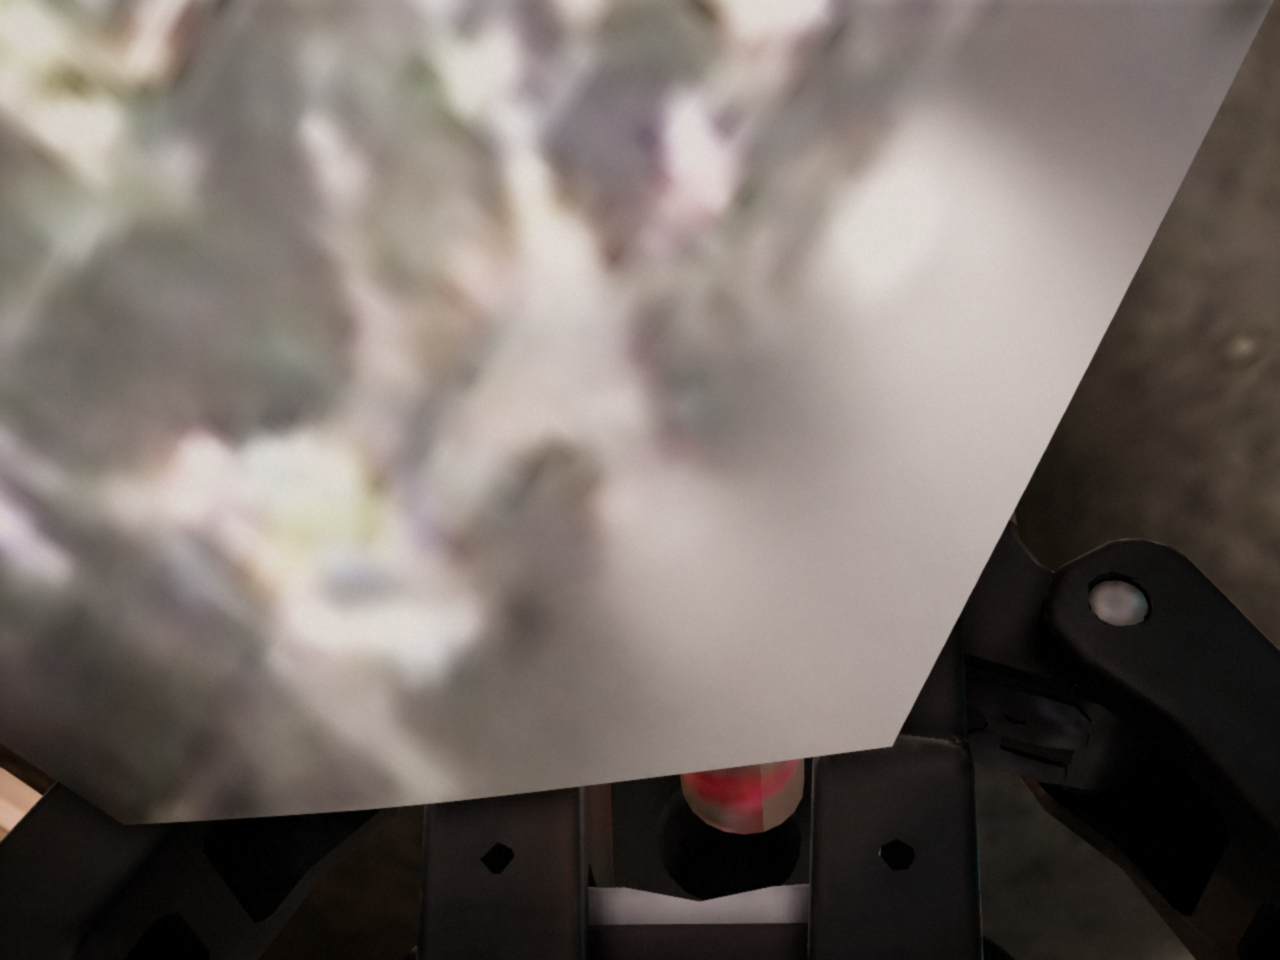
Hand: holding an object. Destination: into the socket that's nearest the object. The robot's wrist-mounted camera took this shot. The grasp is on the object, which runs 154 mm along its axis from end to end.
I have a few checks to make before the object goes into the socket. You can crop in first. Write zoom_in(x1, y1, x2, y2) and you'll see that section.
zoom_in(530, 560, 930, 960)
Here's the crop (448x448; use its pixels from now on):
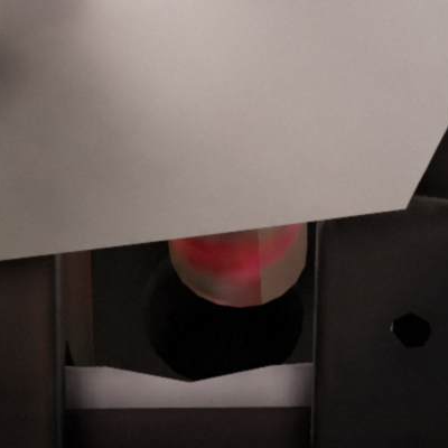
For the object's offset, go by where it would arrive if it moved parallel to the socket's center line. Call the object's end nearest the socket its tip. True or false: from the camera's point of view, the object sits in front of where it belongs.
False
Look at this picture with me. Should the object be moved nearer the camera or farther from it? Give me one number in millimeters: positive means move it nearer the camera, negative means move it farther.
+7 mm
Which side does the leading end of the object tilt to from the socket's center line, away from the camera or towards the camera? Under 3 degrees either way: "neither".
towards
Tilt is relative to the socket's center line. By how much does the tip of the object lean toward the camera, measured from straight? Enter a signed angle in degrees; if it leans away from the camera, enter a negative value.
7°
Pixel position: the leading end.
(237, 247)
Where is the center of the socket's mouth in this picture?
(221, 310)
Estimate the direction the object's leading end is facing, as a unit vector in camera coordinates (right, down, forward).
[0.10, 0.67, 0.74]
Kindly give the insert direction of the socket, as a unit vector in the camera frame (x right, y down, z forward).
[0.11, 0.57, 0.81]
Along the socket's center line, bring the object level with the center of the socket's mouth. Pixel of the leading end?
(239, 258)
